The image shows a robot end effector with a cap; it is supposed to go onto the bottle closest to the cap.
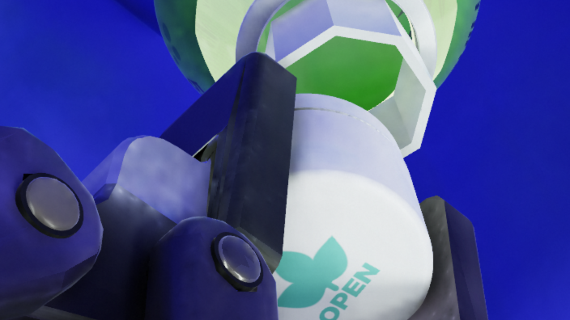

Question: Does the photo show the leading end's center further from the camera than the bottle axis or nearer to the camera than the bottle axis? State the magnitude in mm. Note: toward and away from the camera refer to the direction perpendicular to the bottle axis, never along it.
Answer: 8.6 mm further
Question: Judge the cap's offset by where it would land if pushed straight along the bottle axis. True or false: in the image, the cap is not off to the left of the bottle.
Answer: False
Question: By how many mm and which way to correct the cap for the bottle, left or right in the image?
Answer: 9.0 mm right
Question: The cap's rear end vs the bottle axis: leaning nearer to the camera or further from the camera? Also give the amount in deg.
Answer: 3 degrees further
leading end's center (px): (300, 186)
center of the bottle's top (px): (349, 106)
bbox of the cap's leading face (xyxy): [195, 91, 404, 272]
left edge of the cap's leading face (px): (197, 206)
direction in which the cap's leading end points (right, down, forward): [-0.03, -0.46, 0.89]
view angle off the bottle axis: 25 degrees
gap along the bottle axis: 4.6 mm
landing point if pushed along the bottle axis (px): (298, 171)
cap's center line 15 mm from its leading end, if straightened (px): (308, 244)
